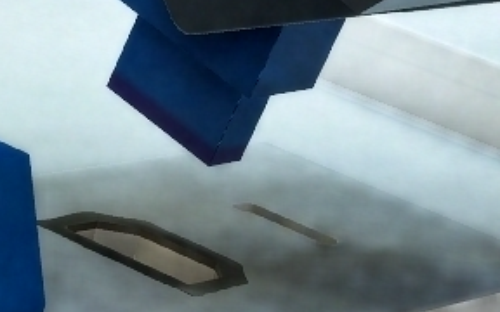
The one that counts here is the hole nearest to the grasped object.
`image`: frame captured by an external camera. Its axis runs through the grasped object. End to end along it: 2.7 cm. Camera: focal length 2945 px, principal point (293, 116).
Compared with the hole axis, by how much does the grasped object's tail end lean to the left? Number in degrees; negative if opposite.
-11
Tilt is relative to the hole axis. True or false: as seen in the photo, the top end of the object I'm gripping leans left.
False
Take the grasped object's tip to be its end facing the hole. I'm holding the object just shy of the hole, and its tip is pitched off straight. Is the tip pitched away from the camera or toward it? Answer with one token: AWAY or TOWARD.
AWAY
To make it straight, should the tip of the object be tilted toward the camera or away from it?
The tip should be tilted 9° toward the camera.
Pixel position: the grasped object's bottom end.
(178, 122)
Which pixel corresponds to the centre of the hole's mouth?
(152, 250)
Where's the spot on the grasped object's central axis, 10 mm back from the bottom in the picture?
(212, 46)
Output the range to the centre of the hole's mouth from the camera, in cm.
33.3 cm
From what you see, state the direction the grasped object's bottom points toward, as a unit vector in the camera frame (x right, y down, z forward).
[-0.39, 0.83, 0.39]
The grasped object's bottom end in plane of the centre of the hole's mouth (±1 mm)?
No
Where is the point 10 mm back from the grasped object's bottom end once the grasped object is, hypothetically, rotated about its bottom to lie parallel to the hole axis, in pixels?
(197, 37)
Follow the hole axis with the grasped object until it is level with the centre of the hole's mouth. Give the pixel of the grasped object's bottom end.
(149, 249)
